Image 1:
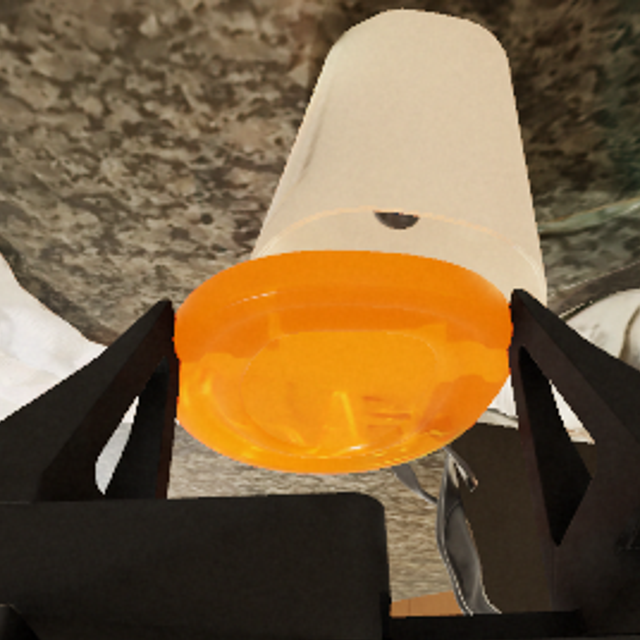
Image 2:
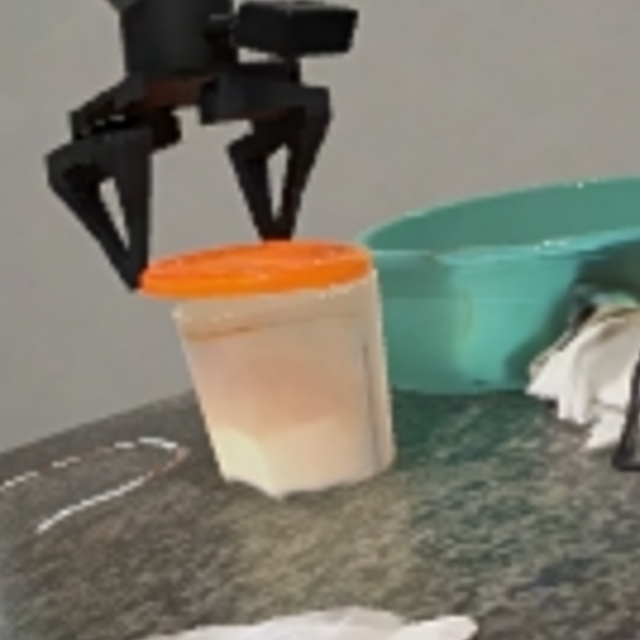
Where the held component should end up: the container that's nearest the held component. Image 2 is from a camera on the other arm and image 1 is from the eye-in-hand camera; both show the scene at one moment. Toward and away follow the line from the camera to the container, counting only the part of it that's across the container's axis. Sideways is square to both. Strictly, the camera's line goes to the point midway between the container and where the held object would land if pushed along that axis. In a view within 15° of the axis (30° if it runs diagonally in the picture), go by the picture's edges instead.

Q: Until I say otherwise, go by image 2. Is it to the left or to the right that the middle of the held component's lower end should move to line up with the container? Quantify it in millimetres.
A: right, 8.3 mm
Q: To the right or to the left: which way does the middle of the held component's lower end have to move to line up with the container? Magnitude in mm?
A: right, 8.3 mm
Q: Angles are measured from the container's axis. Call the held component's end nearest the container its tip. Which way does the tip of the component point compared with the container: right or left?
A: Left
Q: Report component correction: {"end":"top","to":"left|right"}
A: {"end":"top","to":"left"}
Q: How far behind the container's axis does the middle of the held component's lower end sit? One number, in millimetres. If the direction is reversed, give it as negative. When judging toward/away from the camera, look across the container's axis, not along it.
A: -10.7
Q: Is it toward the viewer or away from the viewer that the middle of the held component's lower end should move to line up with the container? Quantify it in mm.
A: away, 10.7 mm
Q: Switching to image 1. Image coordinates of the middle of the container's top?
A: [375, 347]
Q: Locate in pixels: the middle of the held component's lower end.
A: [331, 378]
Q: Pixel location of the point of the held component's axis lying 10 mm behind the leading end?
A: [332, 407]
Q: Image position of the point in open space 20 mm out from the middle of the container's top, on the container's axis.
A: [371, 402]
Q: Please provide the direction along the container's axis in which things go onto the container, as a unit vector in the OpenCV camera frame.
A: [0.09, -0.86, 0.51]
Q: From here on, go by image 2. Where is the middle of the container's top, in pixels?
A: [273, 290]
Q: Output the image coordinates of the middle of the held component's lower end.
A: [254, 277]
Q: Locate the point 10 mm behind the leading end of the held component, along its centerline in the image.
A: [254, 257]
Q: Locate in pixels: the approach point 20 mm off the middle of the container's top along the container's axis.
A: [267, 252]
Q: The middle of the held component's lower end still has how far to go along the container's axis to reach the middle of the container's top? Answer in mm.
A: 10.6 mm
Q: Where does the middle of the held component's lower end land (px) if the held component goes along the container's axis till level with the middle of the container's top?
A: [257, 298]
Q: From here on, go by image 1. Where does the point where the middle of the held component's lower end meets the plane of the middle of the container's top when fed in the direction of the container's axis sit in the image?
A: [335, 350]
